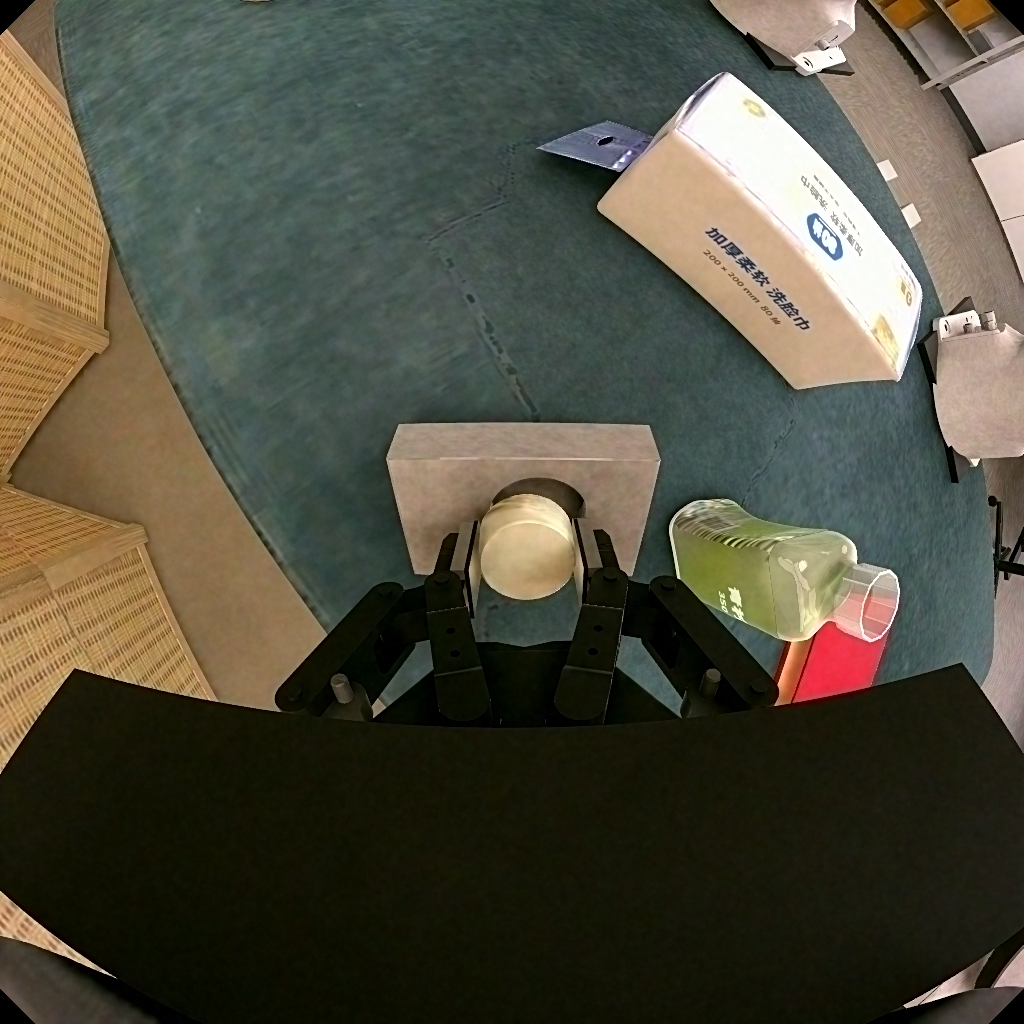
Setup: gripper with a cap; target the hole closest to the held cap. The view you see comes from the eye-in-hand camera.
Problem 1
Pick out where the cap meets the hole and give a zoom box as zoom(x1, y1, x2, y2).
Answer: zoom(410, 410, 600, 600)
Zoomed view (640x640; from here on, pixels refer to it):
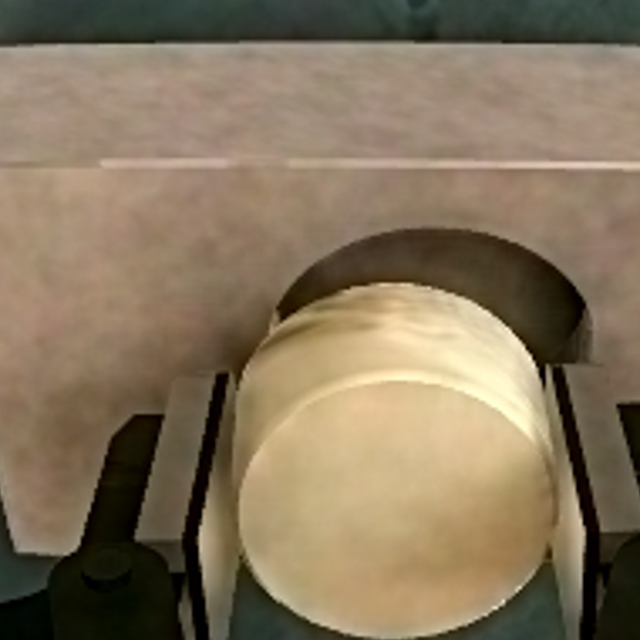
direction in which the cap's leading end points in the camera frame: [-0.01, -0.48, 0.87]
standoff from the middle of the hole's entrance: 12 mm
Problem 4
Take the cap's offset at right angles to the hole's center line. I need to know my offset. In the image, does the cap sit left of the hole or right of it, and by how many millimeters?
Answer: Left of it, 5 mm
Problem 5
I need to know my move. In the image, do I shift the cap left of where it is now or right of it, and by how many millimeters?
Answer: Right of it, 5 mm
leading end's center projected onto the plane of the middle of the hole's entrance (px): (391, 355)
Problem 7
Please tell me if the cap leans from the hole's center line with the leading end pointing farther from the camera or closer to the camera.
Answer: farther
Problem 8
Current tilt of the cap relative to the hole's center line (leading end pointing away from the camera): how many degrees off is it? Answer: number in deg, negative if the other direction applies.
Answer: +15
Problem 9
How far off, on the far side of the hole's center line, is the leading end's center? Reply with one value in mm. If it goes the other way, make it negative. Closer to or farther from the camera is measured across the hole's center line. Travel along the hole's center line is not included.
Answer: 0
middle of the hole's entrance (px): (431, 354)
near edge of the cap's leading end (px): (387, 283)
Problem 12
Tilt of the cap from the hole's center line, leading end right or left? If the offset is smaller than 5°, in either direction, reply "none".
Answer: none
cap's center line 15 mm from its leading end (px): (394, 492)
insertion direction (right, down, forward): [0.03, -0.69, 0.72]
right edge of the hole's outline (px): (595, 353)
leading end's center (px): (390, 423)
